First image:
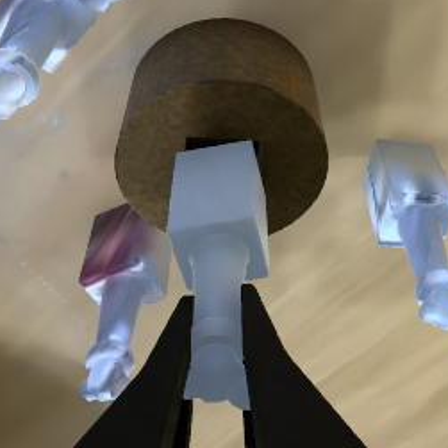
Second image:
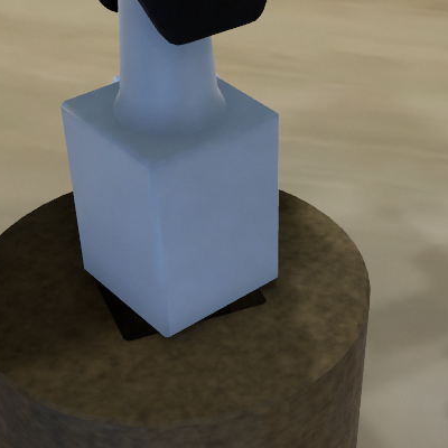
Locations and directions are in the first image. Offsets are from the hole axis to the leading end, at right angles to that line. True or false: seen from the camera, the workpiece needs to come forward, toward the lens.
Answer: True
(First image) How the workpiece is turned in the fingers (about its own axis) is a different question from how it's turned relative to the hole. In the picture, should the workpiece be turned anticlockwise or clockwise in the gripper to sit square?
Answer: clockwise
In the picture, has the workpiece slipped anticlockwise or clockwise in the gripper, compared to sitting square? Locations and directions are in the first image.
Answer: anticlockwise
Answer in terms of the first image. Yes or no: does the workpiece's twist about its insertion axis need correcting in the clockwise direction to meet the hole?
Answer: Yes
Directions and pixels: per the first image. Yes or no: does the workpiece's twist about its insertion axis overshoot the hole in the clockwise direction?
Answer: No
